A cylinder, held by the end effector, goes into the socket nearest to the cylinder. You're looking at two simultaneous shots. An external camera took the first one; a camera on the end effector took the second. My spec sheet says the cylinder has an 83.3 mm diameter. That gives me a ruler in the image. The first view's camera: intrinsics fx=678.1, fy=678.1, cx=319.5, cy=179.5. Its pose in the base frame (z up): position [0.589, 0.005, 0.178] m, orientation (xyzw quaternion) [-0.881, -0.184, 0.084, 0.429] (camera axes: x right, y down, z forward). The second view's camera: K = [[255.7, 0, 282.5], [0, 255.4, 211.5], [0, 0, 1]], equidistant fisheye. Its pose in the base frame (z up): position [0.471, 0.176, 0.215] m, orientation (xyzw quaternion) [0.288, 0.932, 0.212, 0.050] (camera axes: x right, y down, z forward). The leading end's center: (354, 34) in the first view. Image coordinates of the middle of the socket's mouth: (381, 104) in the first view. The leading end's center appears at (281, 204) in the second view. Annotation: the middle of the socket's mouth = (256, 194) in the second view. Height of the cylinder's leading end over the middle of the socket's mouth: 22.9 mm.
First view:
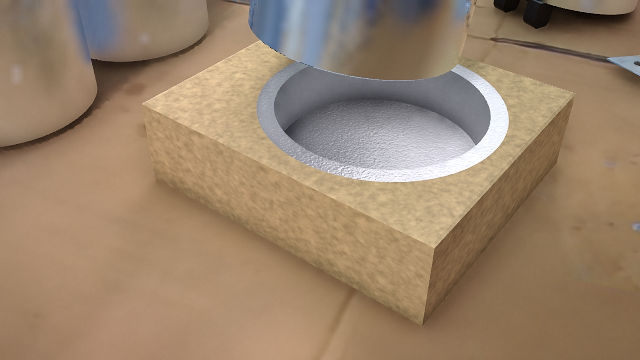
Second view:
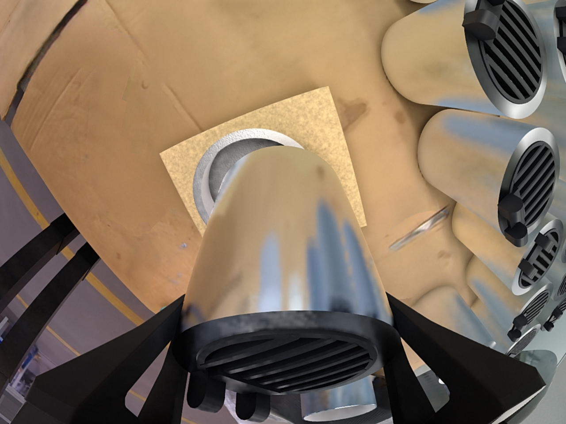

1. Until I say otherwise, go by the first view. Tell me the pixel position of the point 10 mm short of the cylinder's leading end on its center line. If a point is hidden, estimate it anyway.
(359, 9)

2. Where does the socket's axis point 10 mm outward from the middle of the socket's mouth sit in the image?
(383, 82)

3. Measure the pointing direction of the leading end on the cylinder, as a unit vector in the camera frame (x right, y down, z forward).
[-0.16, 0.83, 0.54]

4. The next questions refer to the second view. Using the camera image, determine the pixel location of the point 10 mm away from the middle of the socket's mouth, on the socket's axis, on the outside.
(255, 199)

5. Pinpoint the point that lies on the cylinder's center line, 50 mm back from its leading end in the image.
(283, 259)

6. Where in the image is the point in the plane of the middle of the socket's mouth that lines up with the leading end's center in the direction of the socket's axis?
(280, 192)

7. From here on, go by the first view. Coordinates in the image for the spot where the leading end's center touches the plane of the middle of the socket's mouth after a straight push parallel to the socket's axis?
(352, 85)

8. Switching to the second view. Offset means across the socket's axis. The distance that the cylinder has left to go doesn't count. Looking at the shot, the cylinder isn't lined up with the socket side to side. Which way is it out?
Right

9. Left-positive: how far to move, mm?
18.1 mm

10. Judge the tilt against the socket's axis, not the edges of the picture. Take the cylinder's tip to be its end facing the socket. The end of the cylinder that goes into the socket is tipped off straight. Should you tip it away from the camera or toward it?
away

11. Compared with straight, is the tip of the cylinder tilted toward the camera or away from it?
The tip is tilted 10° toward the camera.

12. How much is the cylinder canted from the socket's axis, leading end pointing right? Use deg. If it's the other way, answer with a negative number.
-1

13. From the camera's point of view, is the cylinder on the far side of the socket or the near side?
The near side
